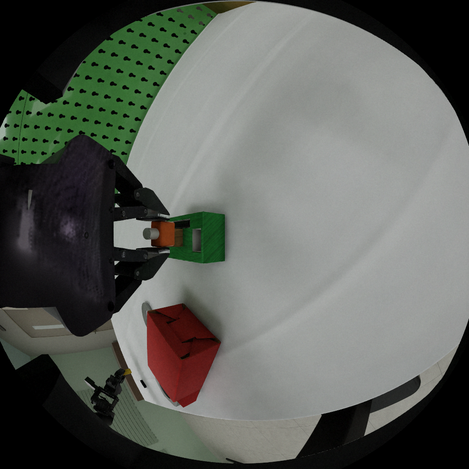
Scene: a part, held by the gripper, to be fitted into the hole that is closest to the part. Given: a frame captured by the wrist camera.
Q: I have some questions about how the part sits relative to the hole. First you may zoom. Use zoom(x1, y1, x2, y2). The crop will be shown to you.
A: zoom(100, 160, 220, 280)
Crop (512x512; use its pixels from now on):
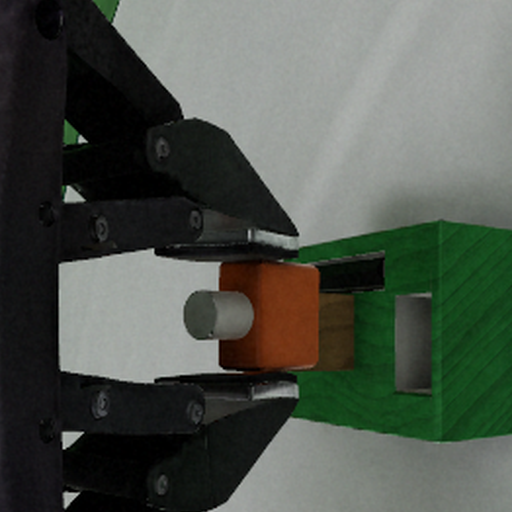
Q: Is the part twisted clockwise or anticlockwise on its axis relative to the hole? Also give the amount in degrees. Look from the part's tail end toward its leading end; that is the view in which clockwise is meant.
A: 2 degrees clockwise
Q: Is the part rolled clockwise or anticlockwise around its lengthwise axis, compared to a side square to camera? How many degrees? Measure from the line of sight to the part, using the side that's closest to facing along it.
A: 0 degrees
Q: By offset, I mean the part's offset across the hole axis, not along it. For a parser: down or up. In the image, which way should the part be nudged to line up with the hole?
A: down
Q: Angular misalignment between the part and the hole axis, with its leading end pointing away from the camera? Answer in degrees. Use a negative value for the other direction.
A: 27
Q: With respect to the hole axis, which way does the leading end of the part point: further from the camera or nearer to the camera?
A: further
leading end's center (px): [299, 316]
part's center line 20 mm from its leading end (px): [247, 315]
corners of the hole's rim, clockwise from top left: [392, 294], [430, 291], [430, 395], [393, 392]
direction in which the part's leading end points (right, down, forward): [0.24, 0.00, 0.97]
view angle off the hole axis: 53 degrees
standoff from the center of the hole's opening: 32 mm
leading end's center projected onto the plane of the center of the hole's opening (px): [406, 318]
